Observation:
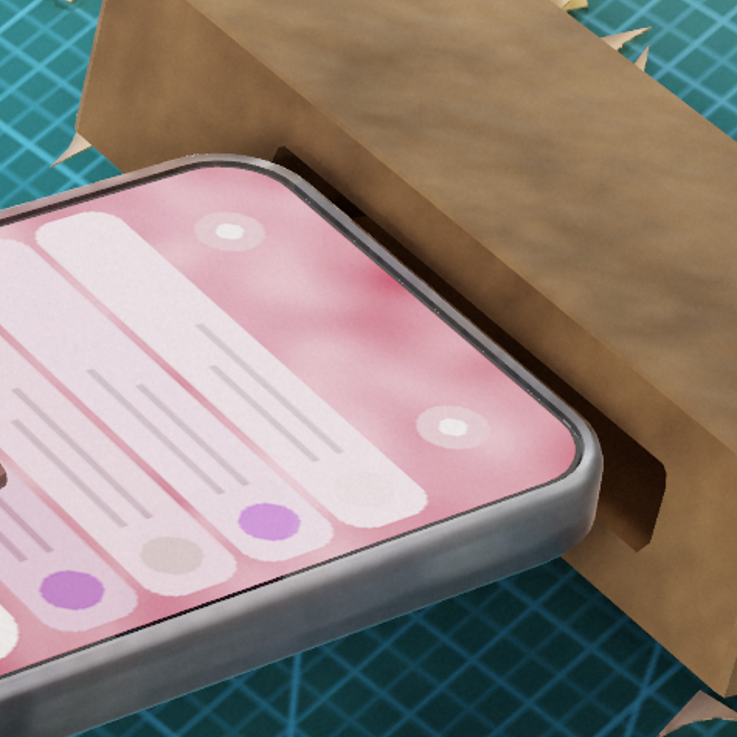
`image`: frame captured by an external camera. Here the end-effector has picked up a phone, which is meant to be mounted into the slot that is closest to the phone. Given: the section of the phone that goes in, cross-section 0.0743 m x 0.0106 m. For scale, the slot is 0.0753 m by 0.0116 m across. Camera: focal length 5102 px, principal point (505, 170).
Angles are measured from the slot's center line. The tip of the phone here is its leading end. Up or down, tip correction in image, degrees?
Down 7°
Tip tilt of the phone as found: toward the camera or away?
As found, the tip is tilted 4° toward the camera.
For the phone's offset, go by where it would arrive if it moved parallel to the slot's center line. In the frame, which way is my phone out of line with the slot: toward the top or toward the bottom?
top
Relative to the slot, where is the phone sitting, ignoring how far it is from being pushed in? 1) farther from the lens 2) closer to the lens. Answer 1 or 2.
2
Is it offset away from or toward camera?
Toward
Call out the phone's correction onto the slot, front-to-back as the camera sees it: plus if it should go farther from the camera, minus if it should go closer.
+1.1 mm
